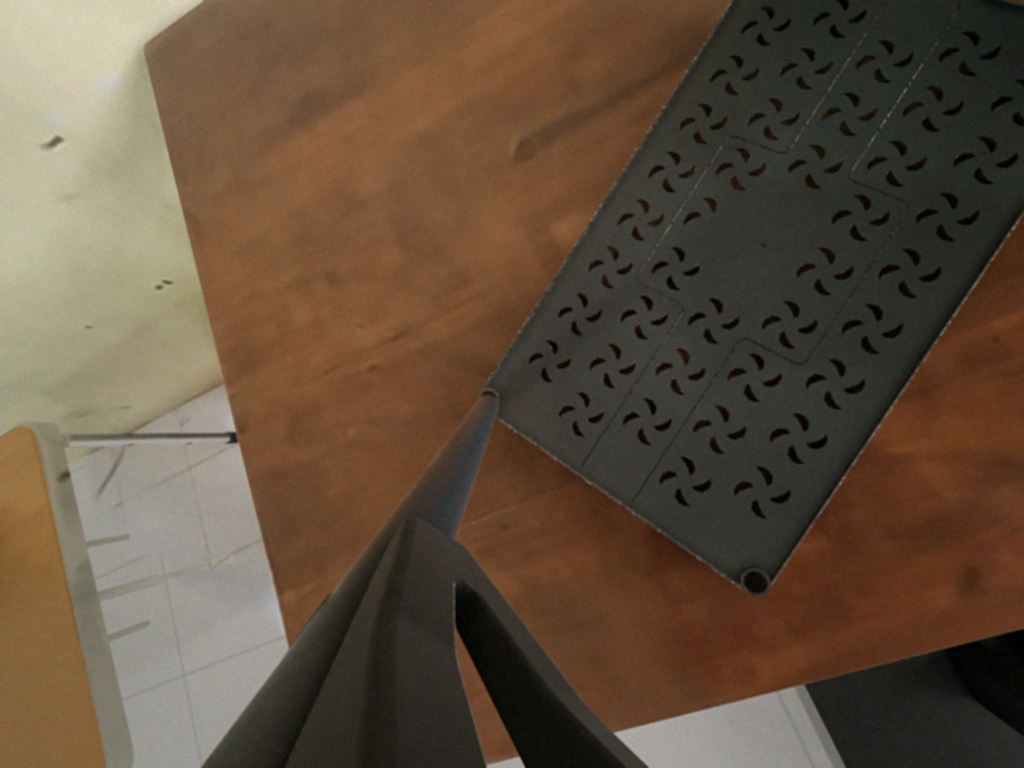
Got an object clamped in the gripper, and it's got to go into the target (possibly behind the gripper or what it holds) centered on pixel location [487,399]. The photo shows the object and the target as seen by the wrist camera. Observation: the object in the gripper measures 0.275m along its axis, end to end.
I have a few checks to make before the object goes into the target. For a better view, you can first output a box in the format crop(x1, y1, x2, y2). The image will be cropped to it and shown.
crop(420, 340, 520, 440)
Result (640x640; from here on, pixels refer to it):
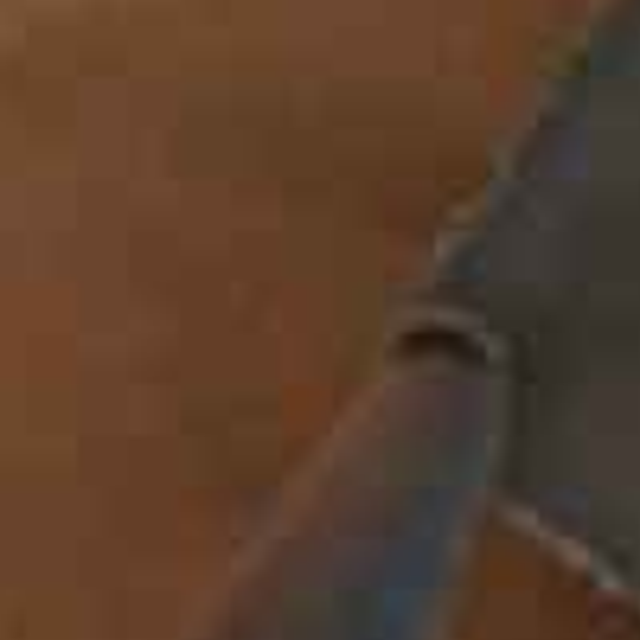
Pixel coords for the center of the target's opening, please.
[432, 379]
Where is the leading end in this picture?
[441, 407]
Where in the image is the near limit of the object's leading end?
[496, 420]
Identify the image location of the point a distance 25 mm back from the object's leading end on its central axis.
[423, 441]
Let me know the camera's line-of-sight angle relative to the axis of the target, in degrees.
19
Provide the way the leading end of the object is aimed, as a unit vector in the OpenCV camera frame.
[0.02, -0.09, 1.00]
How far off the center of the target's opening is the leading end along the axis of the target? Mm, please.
8.0 mm
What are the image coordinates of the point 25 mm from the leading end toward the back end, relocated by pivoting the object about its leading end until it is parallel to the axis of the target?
[367, 386]
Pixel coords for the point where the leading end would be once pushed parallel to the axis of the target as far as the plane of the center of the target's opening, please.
[462, 413]
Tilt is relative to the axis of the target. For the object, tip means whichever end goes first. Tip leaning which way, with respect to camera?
Away from the camera.
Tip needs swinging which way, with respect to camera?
Toward the camera.
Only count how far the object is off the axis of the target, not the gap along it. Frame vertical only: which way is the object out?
Toward the bottom
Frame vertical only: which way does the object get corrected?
Toward the top
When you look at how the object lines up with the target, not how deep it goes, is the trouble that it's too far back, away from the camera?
No
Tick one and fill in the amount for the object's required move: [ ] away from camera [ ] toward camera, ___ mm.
Away from camera, 4.7 mm
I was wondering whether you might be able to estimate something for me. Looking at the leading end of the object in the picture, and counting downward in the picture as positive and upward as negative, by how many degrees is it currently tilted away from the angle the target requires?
-9°
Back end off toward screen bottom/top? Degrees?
Toward screen bottom, 9°
